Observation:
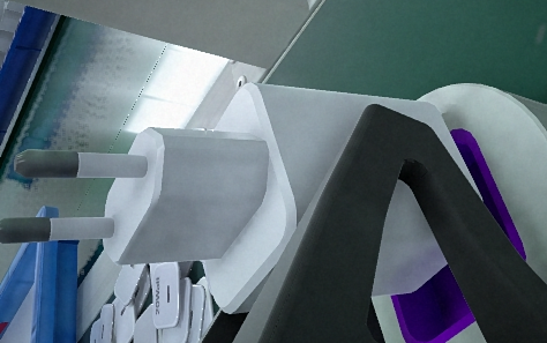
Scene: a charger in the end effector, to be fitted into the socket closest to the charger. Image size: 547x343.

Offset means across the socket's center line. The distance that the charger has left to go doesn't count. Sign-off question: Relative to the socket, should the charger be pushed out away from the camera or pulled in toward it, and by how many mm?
In toward the camera, 2.8 mm

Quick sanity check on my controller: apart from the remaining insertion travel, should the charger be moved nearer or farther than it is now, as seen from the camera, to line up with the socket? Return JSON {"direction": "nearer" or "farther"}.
{"direction": "nearer"}

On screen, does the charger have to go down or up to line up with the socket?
Down

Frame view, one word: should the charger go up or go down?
down

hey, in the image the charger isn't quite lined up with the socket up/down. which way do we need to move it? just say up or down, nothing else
down

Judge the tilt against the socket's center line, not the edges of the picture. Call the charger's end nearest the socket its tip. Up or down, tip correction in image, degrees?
Down 7°
